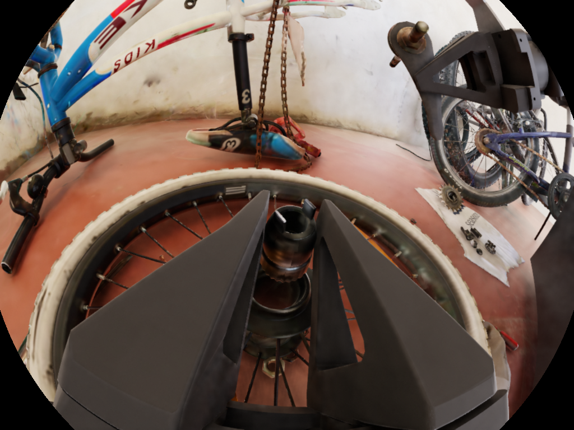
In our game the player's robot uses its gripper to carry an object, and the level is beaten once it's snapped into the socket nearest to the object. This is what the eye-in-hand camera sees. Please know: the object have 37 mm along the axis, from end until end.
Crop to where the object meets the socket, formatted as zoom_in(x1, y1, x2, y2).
zoom_in(190, 150, 360, 320)
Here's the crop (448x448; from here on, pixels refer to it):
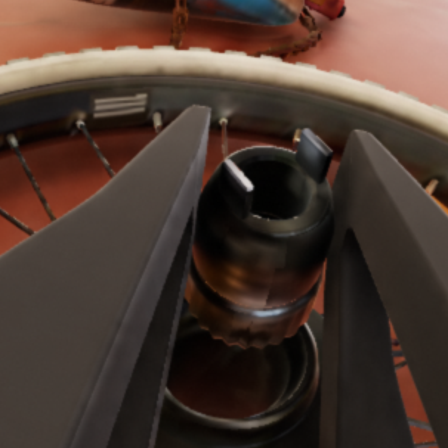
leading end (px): (247, 297)
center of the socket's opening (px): (228, 346)
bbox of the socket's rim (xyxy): [145, 284, 309, 418]
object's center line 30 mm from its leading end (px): (271, 190)
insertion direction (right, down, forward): [-0.15, 0.80, 0.59]
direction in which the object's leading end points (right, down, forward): [-0.13, 0.69, 0.72]
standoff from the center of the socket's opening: 17 mm
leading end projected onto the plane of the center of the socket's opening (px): (236, 347)

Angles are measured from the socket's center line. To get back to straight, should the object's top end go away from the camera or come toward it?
Away

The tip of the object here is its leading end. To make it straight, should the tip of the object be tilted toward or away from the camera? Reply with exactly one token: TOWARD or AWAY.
TOWARD
